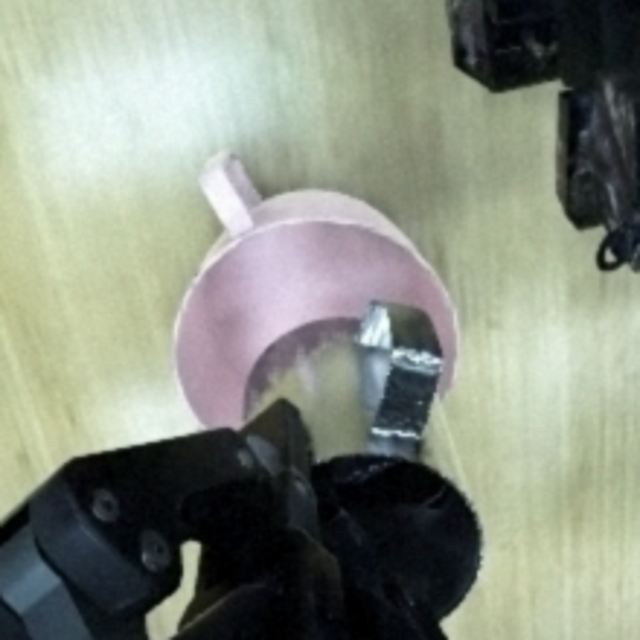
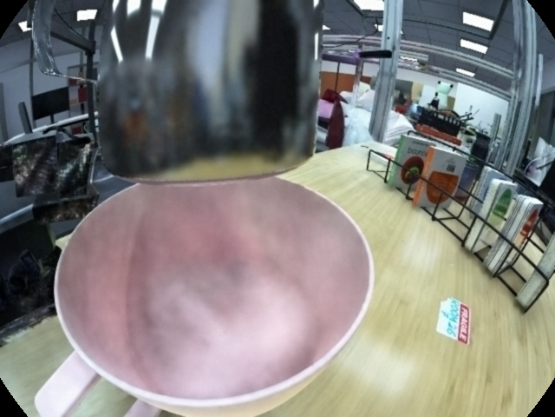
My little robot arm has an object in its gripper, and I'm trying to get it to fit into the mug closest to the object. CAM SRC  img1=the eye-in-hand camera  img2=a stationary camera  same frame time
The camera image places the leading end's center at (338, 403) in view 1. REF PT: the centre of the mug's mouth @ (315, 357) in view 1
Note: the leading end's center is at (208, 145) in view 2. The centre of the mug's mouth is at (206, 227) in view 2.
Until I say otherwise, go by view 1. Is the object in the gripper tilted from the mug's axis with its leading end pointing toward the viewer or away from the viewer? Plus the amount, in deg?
0°
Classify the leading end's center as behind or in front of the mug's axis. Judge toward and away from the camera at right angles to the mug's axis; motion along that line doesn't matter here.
behind
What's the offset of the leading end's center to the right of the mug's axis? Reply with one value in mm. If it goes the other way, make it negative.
7
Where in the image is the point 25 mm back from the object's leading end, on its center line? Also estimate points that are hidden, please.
(344, 438)
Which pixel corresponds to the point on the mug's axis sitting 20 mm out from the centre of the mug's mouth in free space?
(318, 379)
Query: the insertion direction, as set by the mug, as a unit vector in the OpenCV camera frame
[-0.01, -0.35, 0.94]
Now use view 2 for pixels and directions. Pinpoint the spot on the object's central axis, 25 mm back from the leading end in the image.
(209, 76)
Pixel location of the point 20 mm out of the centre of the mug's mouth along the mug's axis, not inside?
(202, 178)
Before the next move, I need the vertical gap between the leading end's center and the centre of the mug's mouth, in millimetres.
29
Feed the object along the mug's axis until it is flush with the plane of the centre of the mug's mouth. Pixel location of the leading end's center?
(211, 214)
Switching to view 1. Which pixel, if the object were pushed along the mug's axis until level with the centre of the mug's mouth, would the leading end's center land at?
(333, 369)
